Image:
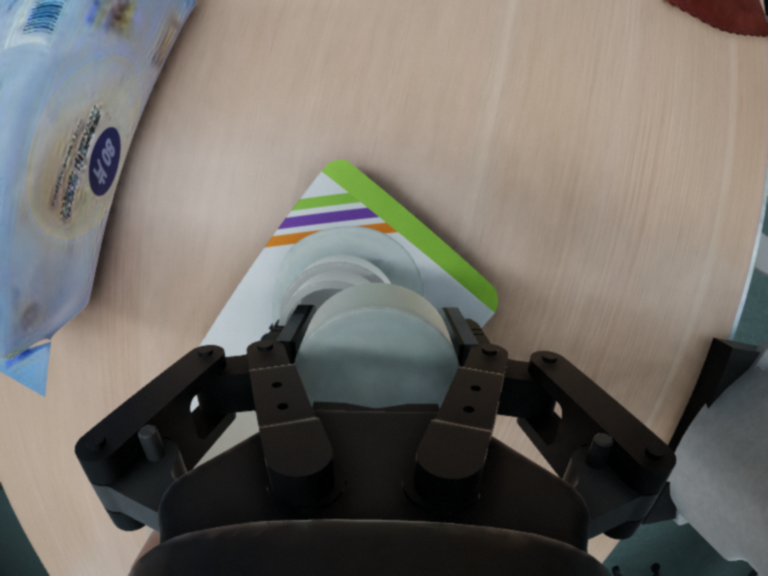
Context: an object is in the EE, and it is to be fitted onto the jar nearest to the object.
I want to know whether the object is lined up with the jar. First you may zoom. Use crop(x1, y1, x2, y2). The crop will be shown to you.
crop(200, 200, 530, 530)
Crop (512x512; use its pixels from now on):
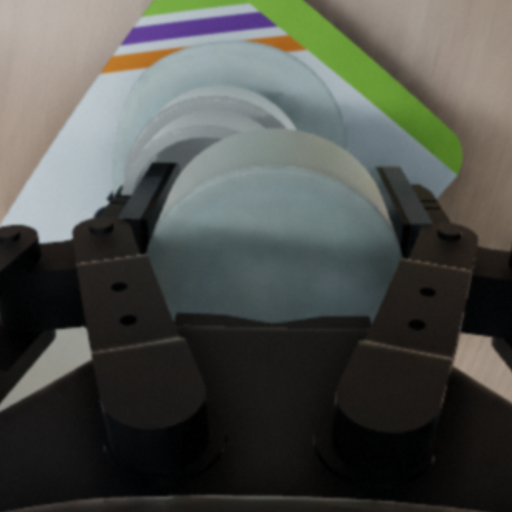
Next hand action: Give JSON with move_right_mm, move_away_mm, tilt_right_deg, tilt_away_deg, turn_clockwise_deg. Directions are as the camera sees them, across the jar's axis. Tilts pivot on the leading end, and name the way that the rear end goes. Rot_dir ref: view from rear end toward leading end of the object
{"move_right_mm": -16.8, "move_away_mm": -0.5, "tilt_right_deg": -1, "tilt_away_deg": -5, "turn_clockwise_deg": 0}
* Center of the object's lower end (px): (274, 235)
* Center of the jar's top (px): (207, 213)
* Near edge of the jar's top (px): (220, 125)
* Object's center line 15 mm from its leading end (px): (274, 268)
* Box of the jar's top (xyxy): [119, 126, 298, 292]
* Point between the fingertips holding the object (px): (275, 203)
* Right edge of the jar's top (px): (297, 228)
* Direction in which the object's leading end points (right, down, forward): [-0.01, -0.32, 0.95]
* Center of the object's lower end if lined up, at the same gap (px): (205, 221)
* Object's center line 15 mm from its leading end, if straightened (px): (274, 263)
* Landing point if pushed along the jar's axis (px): (275, 227)
